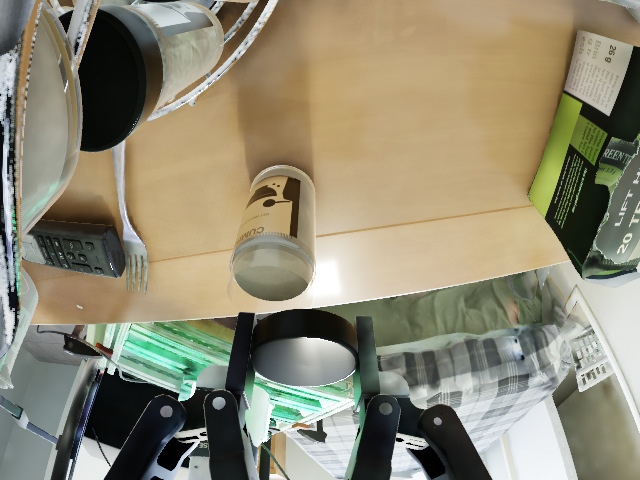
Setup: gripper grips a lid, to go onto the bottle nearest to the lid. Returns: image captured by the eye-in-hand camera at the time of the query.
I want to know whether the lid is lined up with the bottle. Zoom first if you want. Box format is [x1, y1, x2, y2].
[180, 160, 400, 380]
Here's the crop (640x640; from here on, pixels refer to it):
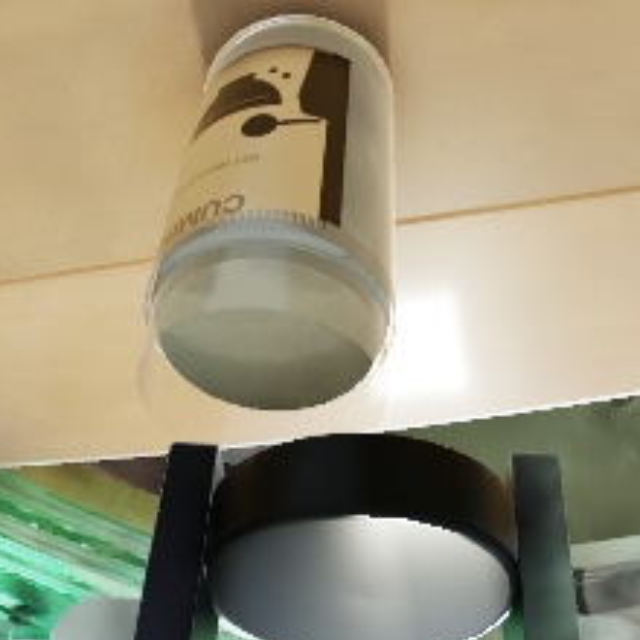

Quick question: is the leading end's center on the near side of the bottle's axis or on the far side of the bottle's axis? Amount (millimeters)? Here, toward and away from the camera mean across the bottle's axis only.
far side, 4.0 mm

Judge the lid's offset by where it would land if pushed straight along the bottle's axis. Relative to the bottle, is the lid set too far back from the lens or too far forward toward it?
Too far back from the lens, 4.0 mm.

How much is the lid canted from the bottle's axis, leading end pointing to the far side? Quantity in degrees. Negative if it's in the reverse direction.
1

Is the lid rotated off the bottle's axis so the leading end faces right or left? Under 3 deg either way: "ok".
ok

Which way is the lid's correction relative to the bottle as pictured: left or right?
Left
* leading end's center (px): (362, 524)
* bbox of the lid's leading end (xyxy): [209, 430, 516, 596]
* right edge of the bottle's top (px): (378, 349)
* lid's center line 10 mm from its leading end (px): (361, 583)
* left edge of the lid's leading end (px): (209, 513)
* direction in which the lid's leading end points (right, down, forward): [-0.02, -0.64, 0.77]
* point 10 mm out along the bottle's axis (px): (261, 387)
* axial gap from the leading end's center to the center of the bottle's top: 32.0 mm
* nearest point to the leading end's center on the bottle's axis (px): (248, 502)
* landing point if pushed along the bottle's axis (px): (365, 364)
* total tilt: 1 deg
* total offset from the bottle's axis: 17.2 mm
